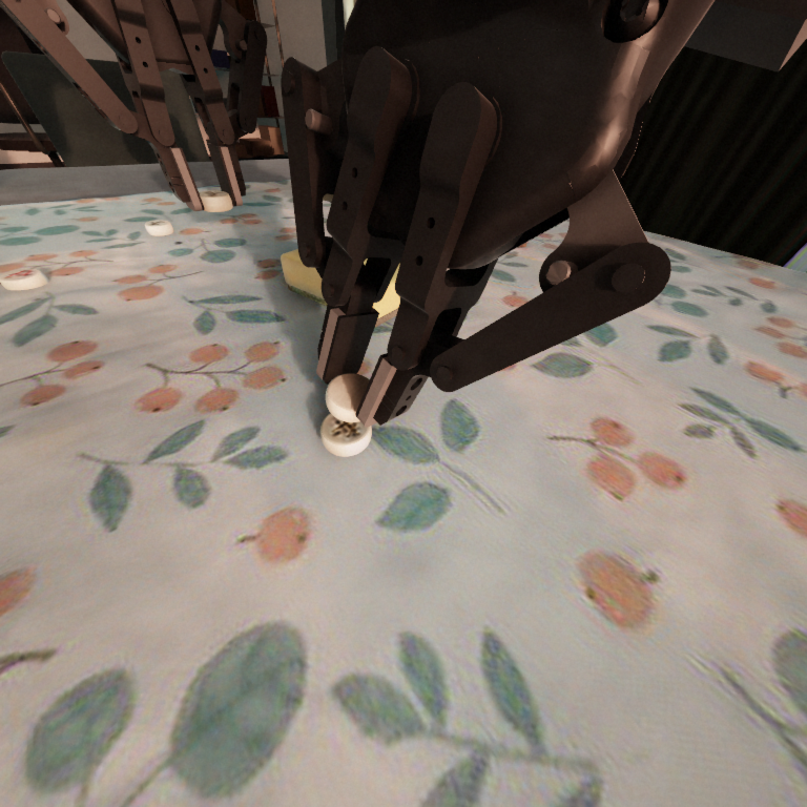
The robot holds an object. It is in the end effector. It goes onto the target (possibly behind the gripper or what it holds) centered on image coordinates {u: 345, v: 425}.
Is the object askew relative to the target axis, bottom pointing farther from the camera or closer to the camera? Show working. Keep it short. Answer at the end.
If it were straight, the object would be seen about 44° from end-on
It's seen about 38° from end-on
Its rear end leans 44 - 38 = 6° closer to the camera, so its bottom points farther from the camera
Answer: farther

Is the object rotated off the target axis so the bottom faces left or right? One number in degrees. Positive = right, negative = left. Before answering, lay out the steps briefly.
Bottom at [351, 403]
10 mm back along its center line: [353, 390]
If it were straight, that would be at [349, 389]
The difference has a component of 3.3 px right
At about 2.15 px/mm, that's 3.3 / 2.15 = 1.5 mm
Its rear end leans asin(1.5 / 10) = 9° that way, so its bottom points left
Answer: -9

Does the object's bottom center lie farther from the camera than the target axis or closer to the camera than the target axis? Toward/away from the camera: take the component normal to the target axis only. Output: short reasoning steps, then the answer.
Bottom at [351, 403], target at [345, 425]
Gap along the axis ≈ 4.0 mm
Pushed straight on, it lands at [351, 409]
Its miss has a component of 15.1 px farther from the camera
Scale that way ≈ 1.52 px/mm
Offset = 15.1 / 1.52 = 9.9 mm
Answer: farther
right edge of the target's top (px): [370, 421]
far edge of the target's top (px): [343, 407]
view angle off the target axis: 40°
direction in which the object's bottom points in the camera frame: [-0.23, 0.61, 0.76]
